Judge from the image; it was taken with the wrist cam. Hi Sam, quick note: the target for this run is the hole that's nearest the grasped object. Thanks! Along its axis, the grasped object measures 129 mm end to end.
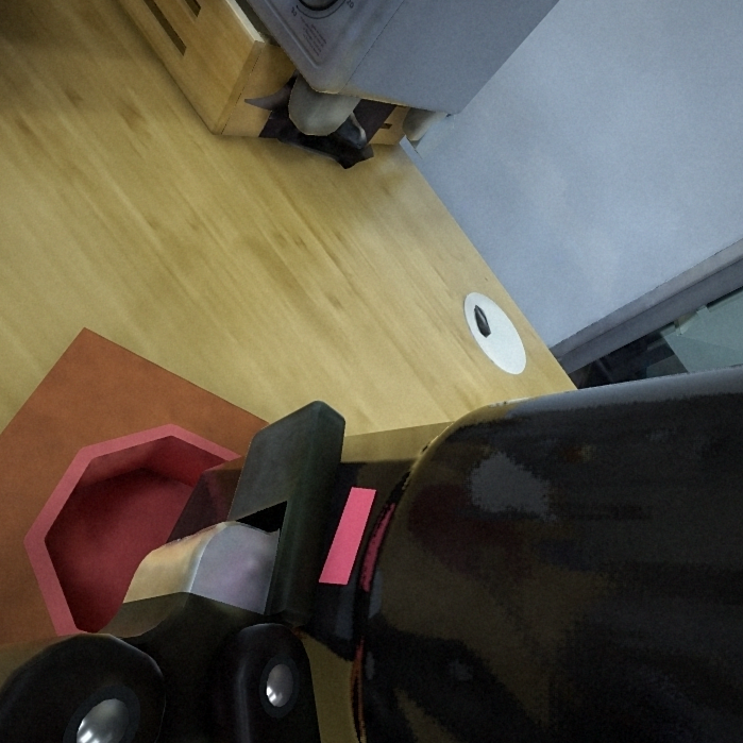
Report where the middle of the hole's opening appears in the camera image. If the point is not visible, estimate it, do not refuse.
x=170, y=532
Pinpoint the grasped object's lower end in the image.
x=256, y=539
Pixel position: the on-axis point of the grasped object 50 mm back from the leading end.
x=378, y=575
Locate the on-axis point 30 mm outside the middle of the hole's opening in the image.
x=208, y=507
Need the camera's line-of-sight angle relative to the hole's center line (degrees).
20 degrees
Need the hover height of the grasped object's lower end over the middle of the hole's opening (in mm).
16 mm
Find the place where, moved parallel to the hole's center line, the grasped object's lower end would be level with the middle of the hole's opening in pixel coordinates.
x=233, y=550
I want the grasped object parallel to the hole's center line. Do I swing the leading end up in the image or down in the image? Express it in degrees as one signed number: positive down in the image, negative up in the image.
20
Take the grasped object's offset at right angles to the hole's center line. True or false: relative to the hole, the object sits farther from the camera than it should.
True
